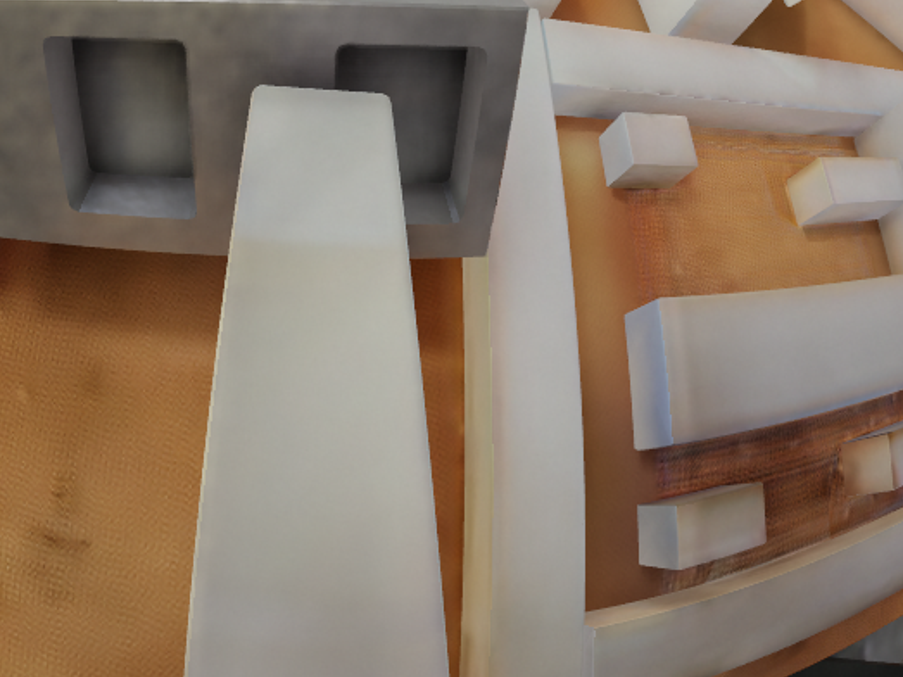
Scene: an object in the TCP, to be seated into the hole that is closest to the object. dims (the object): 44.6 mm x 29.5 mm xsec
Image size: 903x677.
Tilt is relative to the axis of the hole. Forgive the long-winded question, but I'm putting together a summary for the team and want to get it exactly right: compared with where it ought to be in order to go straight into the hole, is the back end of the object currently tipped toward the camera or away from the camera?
Away
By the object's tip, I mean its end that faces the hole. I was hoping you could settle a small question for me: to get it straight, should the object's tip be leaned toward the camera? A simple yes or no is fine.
No
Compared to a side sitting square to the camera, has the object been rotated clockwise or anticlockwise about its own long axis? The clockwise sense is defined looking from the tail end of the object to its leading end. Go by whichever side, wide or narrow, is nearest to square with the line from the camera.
Clockwise
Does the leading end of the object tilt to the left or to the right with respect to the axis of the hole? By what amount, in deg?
Right, 2°
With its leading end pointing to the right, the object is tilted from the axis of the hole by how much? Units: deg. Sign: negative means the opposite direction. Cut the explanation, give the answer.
2
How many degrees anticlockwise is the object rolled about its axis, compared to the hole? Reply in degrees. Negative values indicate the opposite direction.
-3
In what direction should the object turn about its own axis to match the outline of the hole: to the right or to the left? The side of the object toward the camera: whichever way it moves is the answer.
Left
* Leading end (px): [315, 162]
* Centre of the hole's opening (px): [404, 141]
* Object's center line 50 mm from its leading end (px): [311, 349]
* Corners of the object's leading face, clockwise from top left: [253, 81], [390, 90], [366, 228], [251, 221]
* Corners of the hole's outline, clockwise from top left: [336, 43], [488, 47], [462, 223], [328, 223]
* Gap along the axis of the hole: 6.0 mm
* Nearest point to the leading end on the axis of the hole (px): [407, 154]
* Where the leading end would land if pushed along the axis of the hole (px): [314, 149]
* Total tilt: 11°
